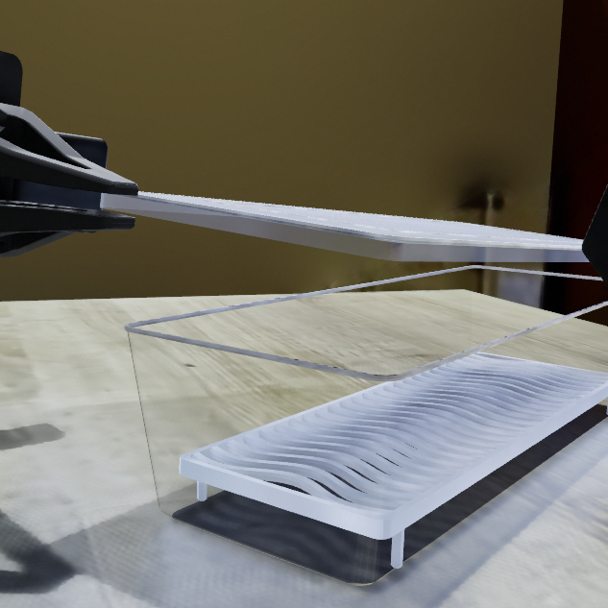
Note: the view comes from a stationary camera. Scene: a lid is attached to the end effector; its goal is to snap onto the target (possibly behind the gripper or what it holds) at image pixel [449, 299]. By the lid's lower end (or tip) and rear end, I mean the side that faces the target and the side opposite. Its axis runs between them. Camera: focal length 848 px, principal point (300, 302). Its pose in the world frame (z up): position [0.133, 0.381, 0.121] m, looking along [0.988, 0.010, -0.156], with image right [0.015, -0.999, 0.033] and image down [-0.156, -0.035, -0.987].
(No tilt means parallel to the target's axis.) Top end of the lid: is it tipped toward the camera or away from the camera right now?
away
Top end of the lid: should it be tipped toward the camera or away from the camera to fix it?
toward
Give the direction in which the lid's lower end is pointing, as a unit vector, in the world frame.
[-0.02, 0.10, -0.99]
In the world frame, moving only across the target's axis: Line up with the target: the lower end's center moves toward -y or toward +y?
-y
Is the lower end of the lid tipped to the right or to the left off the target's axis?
Left
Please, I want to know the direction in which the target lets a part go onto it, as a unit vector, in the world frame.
[0.00, 0.00, -1.00]
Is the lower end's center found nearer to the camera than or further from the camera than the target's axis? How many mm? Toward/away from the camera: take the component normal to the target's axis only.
Can't tell exactly from this view: somewhere between 8 mm nearer and 5 mm further. A closer look or another angle would help.
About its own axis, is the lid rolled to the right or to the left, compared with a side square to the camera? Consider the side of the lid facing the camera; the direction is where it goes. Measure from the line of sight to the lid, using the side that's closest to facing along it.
Left
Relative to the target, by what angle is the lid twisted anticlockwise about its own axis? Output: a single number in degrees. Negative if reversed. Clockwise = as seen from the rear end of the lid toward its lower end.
+1
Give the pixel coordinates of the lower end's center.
(442, 241)
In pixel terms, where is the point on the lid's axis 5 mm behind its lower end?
(444, 229)
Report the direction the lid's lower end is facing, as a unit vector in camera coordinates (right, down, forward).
[-0.13, 0.98, 0.14]
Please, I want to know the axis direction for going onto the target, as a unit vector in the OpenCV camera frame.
[-0.03, 0.99, 0.16]
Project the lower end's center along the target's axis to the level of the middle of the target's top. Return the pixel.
(438, 299)
